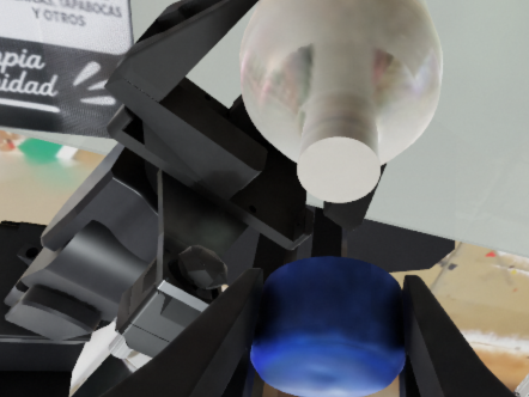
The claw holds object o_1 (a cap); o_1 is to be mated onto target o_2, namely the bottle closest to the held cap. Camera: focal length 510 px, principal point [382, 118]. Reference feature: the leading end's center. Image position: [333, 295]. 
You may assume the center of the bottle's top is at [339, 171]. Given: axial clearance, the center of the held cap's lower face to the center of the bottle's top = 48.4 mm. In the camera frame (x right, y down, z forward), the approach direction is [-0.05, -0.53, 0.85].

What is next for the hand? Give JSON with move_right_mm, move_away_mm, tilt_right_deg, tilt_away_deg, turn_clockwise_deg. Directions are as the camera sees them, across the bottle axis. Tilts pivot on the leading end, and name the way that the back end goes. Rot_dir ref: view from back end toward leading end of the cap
{"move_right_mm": 0.2, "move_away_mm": 5.8, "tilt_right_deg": 2, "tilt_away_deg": -9, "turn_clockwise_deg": 0}
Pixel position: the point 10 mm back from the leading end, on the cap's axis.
[329, 344]
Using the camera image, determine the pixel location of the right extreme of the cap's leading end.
[402, 298]
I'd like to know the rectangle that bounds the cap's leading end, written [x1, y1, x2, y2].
[263, 255, 402, 329]
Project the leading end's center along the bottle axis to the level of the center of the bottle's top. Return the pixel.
[338, 155]
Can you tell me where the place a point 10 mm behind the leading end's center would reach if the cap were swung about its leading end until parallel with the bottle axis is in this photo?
[331, 340]
